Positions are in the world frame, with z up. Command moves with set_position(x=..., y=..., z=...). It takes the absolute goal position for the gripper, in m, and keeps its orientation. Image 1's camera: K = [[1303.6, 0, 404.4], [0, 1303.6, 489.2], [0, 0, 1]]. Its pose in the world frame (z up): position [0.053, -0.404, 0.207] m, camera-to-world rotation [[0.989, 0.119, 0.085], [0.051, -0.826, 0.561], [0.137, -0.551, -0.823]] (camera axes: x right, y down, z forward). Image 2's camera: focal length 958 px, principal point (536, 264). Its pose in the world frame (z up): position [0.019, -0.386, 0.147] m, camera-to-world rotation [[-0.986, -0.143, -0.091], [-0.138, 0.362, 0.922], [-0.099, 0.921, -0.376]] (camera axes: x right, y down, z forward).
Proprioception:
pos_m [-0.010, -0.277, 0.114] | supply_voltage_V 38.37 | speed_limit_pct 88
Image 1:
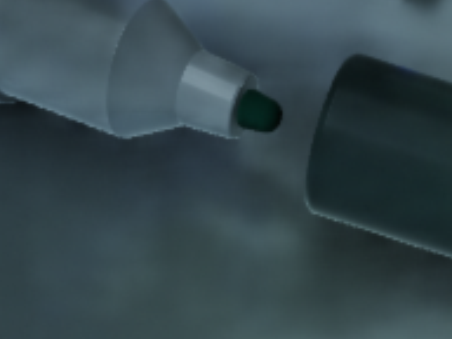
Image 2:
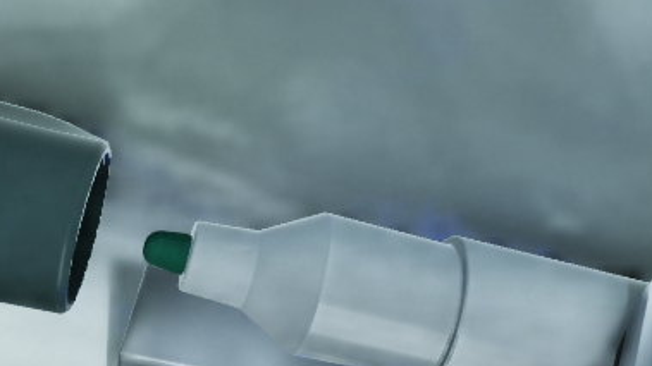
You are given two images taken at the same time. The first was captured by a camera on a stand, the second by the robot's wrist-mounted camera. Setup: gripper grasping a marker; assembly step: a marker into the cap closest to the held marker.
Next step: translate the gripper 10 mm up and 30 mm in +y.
set_position(x=-0.010, y=-0.247, z=0.124)
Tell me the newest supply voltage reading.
38.37 V
